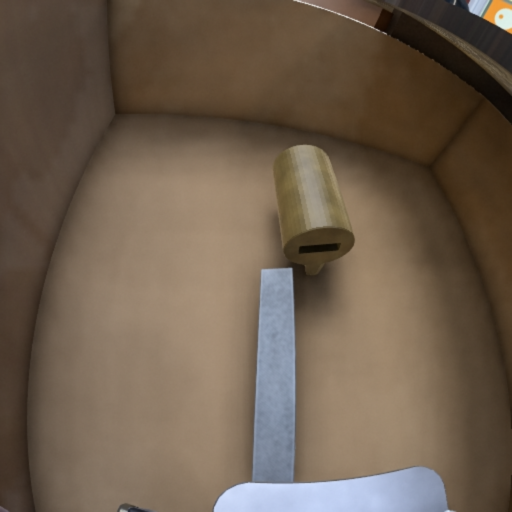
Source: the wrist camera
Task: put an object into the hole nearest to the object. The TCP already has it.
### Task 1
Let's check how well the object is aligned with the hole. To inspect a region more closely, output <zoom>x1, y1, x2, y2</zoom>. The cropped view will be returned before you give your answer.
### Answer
<zoom>100, 180, 340, 420</zoom>
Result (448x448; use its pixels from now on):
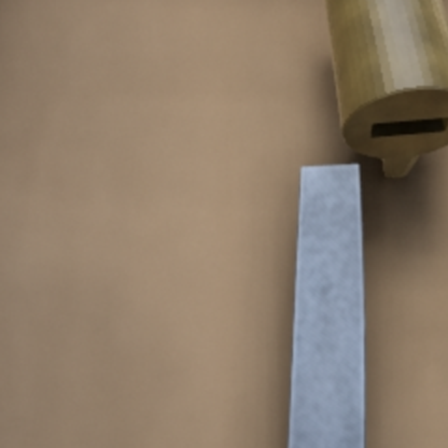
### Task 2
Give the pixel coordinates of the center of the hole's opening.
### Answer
(410, 127)
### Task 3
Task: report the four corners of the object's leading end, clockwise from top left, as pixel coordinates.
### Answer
(300, 165), (359, 163), (360, 167), (301, 170)
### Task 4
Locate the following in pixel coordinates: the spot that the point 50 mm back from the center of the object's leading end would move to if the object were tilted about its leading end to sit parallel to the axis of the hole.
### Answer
(348, 362)
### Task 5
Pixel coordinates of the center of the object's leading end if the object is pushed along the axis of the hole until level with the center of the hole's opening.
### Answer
(327, 142)
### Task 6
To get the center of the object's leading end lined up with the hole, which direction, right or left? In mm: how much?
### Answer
right, 22 mm
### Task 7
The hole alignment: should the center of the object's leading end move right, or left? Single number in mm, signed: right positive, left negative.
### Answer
+22
